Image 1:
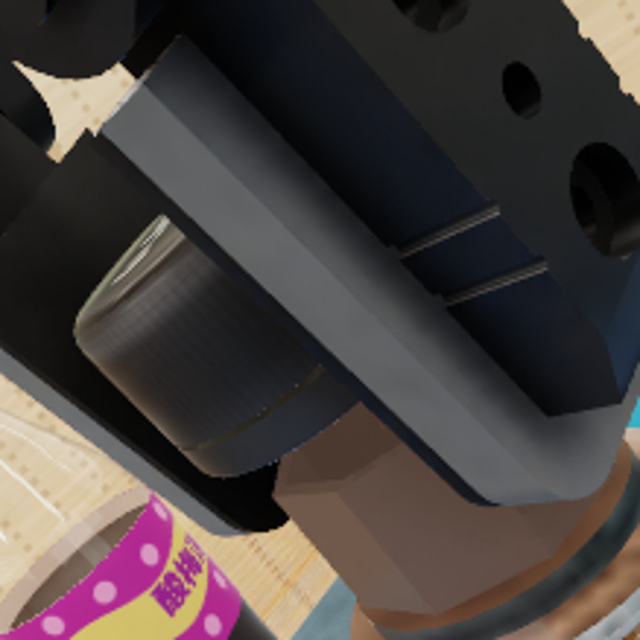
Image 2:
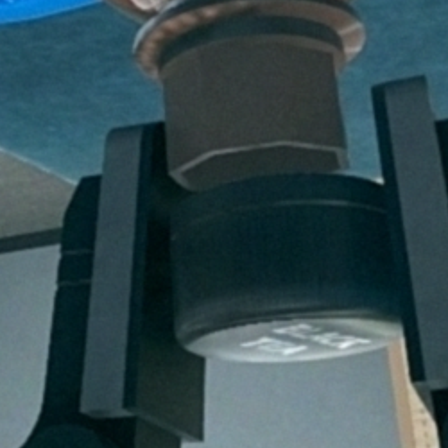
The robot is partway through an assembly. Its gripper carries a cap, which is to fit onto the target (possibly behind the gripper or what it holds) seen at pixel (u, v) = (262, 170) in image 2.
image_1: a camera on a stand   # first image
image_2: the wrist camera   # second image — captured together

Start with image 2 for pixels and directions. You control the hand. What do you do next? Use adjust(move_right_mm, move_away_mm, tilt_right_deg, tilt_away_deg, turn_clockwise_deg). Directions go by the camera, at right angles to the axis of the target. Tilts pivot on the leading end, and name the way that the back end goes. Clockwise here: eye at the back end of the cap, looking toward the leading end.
adjust(-2.5, -0.1, 2, 6, 0)
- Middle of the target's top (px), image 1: (388, 399)
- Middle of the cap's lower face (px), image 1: (330, 344)
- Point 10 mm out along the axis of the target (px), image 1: (315, 304)
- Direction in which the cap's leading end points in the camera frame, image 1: [0.70, 0.65, 0.30]
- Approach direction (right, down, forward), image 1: [0.64, 0.73, 0.25]
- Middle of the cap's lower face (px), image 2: (286, 214)
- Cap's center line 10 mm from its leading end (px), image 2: (291, 290)
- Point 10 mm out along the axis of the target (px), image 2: (269, 245)
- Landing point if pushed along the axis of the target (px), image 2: (281, 168)
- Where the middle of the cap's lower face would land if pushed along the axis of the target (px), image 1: (373, 400)
